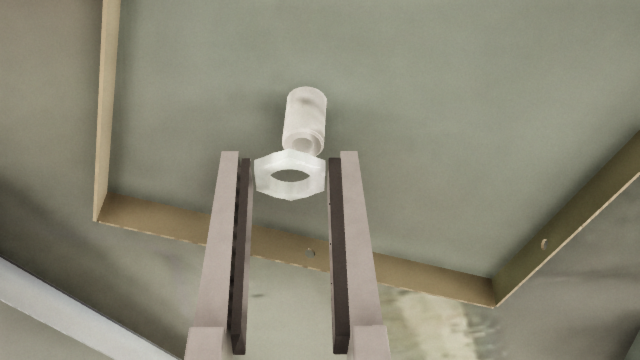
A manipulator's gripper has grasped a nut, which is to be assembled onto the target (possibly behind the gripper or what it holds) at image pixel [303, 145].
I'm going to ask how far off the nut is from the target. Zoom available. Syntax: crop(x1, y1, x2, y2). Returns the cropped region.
crop(240, 90, 350, 200)
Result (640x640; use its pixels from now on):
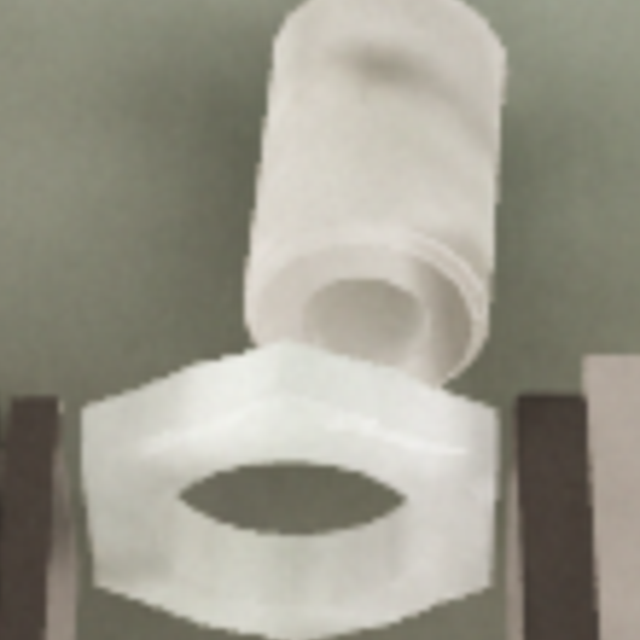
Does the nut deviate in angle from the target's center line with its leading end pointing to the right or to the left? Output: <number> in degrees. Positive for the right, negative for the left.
-4.1
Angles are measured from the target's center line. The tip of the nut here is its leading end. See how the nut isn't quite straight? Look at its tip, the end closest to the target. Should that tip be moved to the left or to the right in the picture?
Right
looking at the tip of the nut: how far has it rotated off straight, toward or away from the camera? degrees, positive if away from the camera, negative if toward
-9.2°
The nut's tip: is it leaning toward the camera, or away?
toward
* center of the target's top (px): (366, 324)
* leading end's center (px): (292, 464)
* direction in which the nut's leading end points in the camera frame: [-0.01, -0.84, 0.54]
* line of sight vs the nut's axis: 56.4 degrees
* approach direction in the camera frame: [0.04, -0.74, 0.67]
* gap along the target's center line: 0.0089 m
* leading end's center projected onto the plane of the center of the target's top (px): (308, 319)
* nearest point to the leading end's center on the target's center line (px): (353, 470)
